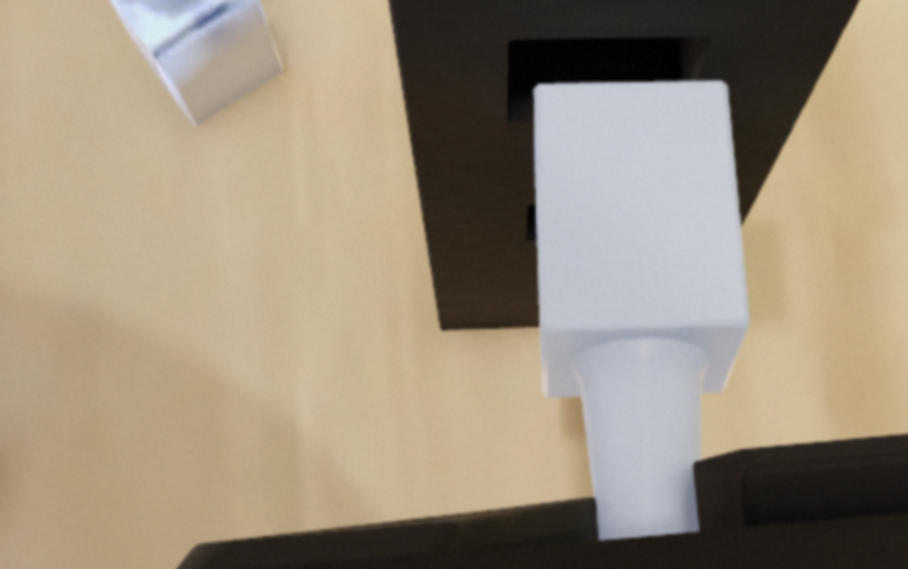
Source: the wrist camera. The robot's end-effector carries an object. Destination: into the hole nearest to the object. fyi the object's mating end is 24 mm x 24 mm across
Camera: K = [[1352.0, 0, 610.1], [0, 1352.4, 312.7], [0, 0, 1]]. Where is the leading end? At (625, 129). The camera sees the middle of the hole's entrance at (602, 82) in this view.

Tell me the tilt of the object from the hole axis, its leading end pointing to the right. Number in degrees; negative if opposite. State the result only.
0
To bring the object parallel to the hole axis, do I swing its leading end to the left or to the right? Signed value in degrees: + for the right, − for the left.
0
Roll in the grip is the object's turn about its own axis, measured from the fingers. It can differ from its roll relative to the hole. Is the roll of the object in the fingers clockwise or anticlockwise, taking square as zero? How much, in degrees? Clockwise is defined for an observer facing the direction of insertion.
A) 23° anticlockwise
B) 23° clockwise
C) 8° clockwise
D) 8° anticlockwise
C
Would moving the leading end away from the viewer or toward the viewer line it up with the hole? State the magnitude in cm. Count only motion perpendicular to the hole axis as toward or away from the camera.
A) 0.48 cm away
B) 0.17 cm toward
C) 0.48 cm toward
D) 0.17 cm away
B
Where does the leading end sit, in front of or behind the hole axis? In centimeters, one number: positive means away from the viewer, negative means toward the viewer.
0.17
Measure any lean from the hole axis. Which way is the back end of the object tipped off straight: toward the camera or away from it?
The back end is tipped toward the camera.
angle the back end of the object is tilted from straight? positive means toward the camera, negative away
+7°
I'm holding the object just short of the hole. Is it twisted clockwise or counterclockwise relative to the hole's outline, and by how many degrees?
Counterclockwise, 2 degrees.
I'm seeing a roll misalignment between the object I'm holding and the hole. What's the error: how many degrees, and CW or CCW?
2° CCW
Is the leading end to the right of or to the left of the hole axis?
Right
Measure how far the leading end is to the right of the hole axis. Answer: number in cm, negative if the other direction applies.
0.26
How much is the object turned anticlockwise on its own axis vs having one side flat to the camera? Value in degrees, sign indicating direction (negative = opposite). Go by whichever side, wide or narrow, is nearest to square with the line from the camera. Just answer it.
-5
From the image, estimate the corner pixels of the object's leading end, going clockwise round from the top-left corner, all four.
(533, 80), (727, 77), (706, 171), (535, 175)
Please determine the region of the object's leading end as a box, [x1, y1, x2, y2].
[533, 77, 727, 175]
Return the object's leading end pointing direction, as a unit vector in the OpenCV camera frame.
[-0.05, -0.92, 0.39]
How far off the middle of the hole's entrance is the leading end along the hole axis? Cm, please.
0.61 cm
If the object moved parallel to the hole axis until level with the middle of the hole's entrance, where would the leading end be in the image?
(623, 86)
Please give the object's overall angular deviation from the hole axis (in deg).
7°
